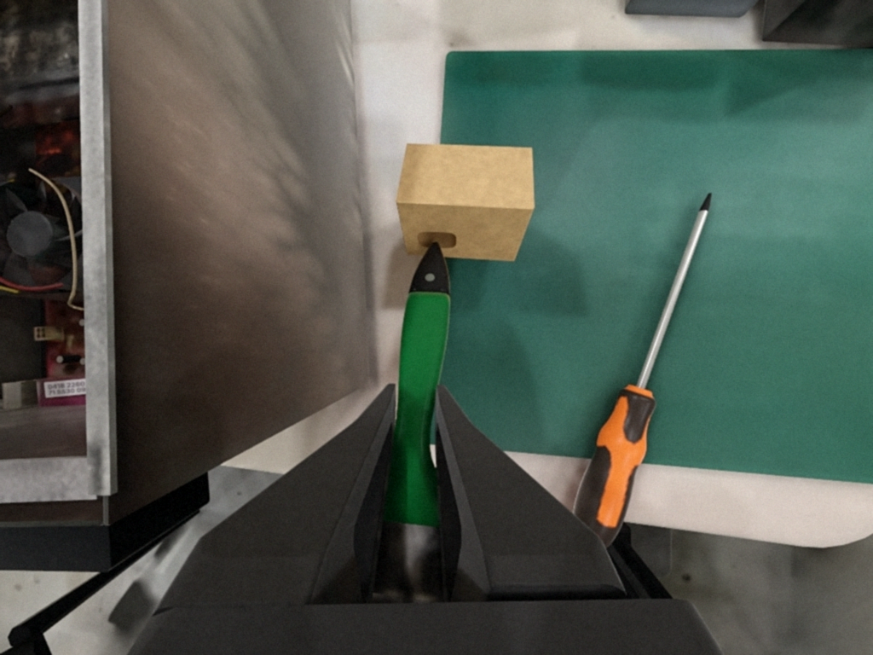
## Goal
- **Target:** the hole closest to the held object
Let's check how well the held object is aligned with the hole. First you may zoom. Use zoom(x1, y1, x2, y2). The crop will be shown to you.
zoom(350, 180, 530, 360)
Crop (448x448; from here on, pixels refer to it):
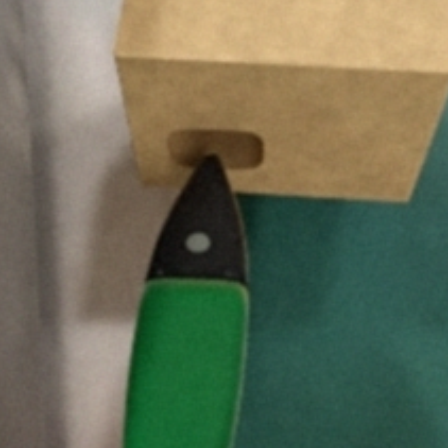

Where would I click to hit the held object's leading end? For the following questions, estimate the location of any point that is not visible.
(212, 156)

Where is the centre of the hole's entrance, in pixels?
(215, 150)

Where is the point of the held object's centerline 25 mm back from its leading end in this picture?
(202, 244)

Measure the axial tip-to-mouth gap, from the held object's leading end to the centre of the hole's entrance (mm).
1.4

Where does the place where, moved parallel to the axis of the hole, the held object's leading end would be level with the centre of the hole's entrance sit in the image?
(213, 150)

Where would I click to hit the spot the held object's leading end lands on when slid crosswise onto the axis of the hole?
(214, 155)

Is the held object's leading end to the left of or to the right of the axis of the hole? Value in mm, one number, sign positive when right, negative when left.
-0.4

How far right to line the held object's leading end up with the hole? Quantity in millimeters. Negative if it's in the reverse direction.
0.4

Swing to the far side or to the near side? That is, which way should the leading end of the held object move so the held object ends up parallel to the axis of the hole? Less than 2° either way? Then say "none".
Near side

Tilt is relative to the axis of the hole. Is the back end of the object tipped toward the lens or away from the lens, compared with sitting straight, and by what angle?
Toward the lens, 6.8°
